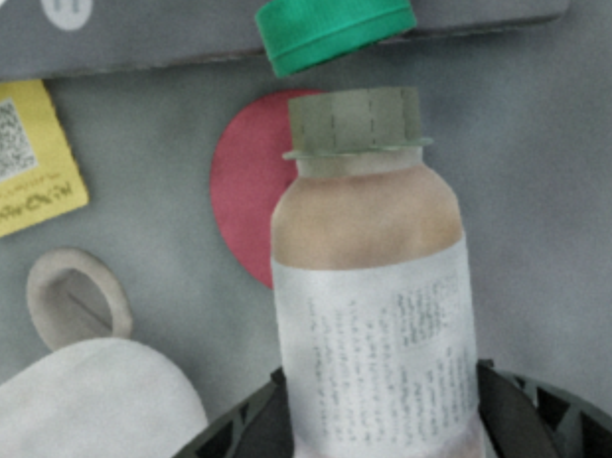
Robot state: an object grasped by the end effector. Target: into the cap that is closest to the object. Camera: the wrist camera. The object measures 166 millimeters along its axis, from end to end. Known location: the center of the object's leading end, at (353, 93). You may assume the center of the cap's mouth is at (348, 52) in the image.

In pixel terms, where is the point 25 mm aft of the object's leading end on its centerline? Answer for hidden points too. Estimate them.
(363, 185)

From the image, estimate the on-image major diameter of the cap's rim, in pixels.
125

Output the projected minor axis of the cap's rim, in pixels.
3

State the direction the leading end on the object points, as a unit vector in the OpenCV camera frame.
[-0.10, -0.99, -0.07]

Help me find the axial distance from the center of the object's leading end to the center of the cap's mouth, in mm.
10.8

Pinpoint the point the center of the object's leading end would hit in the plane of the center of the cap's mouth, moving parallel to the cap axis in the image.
(338, 55)

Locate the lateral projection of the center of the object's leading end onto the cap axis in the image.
(362, 89)

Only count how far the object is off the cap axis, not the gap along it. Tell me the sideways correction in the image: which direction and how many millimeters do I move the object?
Right, 2.7 mm

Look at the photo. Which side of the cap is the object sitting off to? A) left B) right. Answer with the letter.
A

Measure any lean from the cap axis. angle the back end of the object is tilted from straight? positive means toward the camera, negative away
+6.9°

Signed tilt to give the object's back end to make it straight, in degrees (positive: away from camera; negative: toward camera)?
+6.9°
